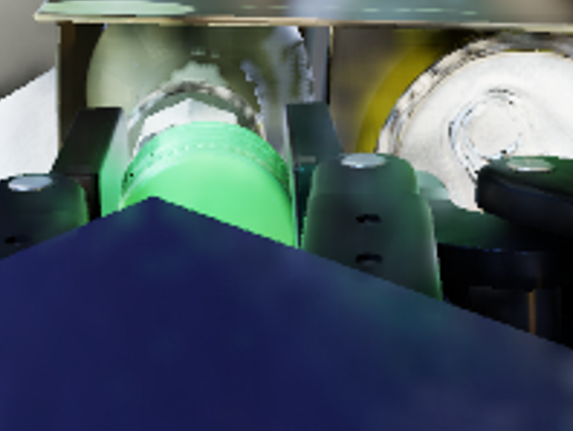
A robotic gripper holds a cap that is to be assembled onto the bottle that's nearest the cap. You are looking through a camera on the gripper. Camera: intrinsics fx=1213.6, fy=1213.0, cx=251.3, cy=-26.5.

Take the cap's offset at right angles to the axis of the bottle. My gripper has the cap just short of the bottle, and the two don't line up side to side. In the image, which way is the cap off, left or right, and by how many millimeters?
Right, 3.0 mm
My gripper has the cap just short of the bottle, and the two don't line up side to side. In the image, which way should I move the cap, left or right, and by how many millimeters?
Left, 3.0 mm
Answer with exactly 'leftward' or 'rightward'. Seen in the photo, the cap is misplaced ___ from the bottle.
rightward
